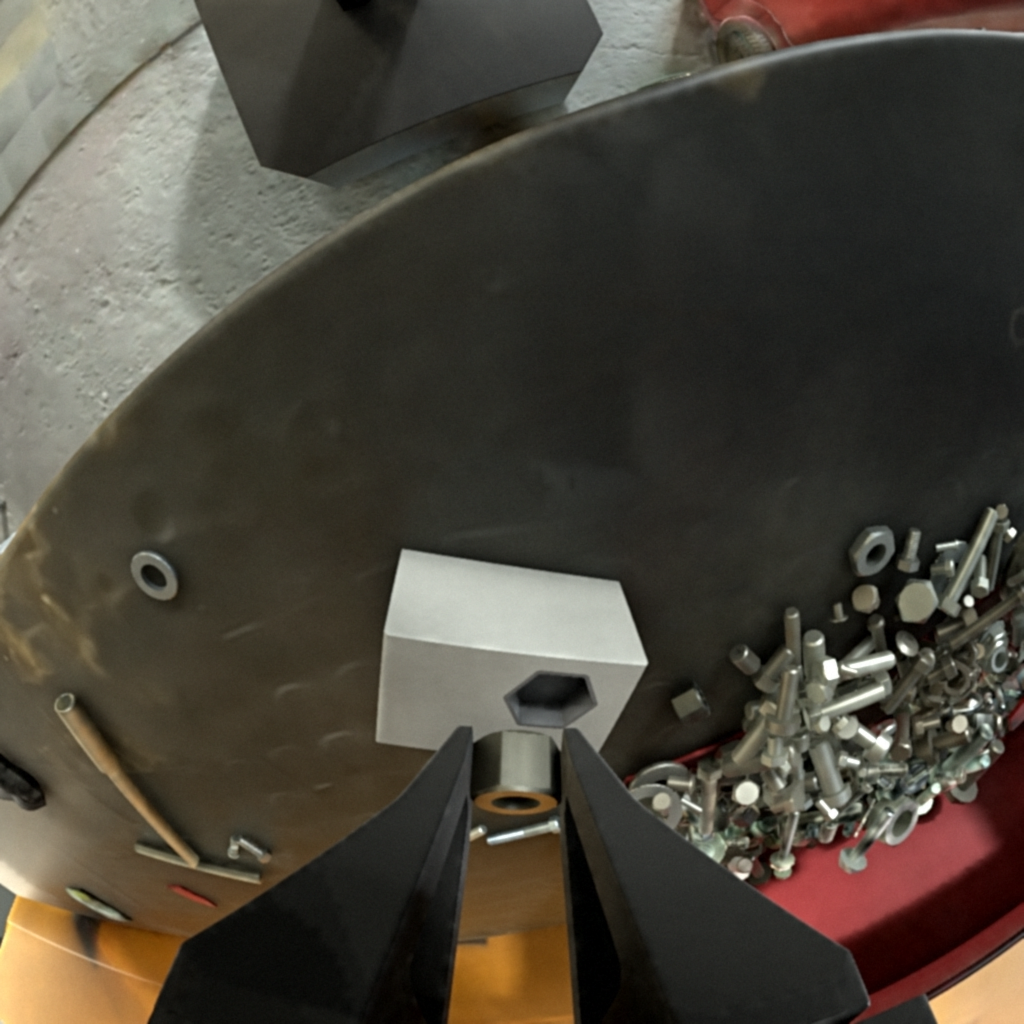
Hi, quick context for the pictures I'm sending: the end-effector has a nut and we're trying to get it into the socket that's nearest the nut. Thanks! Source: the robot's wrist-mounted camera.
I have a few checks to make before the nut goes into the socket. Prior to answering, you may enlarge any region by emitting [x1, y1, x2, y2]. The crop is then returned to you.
[330, 530, 640, 840]
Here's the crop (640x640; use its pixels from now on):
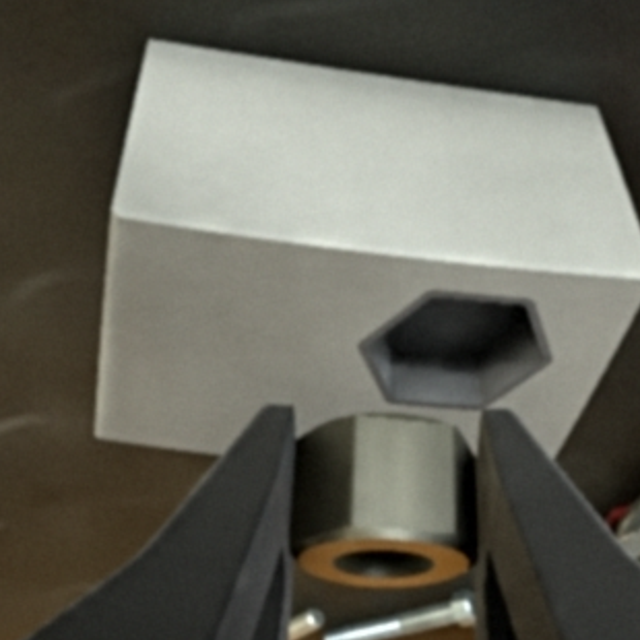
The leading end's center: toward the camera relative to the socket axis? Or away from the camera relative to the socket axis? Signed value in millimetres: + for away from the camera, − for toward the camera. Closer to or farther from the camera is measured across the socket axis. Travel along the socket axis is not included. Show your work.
Leading end at (386, 445), socket at (457, 354)
Gap along the axis ≈ 16.0 mm
Pushed straight in, it lands at (377, 332)
Its miss has a component of 30.1 px toward the camera
Scale that way ≈ 5.48 px/mm
Offset = 30.1 / 5.48 = 5.5 mm
=> -5.5
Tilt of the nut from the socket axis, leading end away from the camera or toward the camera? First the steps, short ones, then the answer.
If it were straight, the nut would be seen about 55° from end-on
It's seen about 66° from end-on
Its back end leans 66 - 55 = 11° away from the camera, so its leading end points toward the camera
=> toward
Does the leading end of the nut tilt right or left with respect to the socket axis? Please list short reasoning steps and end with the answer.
Leading end at (386, 445)
10 mm back along its center line: (384, 534)
If it were straight, that would be at (392, 526)
The difference has a component of 9.6 px left
At about 10.22 px/mm, that's 9.6 / 10.22 = 0.9 mm
Its back end leans asin(0.9 / 10) = 5° that way, so its leading end points right
=> right
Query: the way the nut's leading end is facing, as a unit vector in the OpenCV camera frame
[0.02, -0.65, 0.76]
